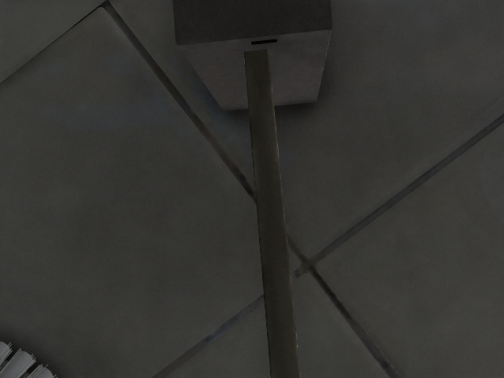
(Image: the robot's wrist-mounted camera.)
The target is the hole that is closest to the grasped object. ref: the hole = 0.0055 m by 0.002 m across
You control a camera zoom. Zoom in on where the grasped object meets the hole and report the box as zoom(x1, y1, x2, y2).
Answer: zoom(150, 0, 340, 190)
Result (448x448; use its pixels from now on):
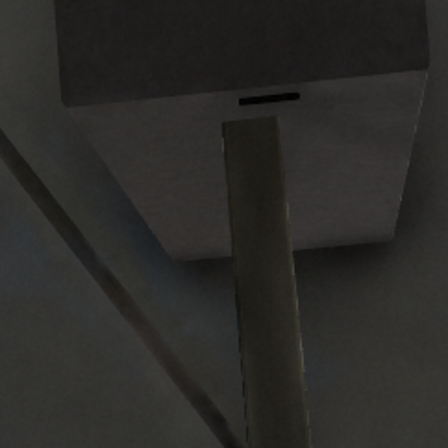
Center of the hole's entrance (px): (268,99)
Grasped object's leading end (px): (250,122)
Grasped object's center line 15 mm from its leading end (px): (265,287)
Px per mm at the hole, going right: 11.4
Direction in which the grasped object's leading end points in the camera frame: [-0.08, -0.95, 0.29]
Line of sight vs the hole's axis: 71°
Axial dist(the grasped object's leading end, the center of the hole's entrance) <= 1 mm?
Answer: No
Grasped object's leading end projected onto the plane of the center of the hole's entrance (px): (247,84)
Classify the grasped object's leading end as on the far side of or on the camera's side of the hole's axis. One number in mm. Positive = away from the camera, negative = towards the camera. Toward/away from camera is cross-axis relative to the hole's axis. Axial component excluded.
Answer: -4.2
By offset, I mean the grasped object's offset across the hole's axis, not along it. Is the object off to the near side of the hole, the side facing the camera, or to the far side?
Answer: near
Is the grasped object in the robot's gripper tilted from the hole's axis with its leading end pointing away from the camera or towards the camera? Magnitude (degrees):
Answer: 14° away
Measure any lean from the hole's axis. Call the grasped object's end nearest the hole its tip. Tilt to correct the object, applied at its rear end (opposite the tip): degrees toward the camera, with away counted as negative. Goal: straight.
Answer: -14°
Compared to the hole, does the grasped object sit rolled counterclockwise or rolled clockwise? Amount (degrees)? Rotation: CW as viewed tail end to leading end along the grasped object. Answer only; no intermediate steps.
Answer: 0°
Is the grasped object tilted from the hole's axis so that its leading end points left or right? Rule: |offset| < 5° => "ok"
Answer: ok
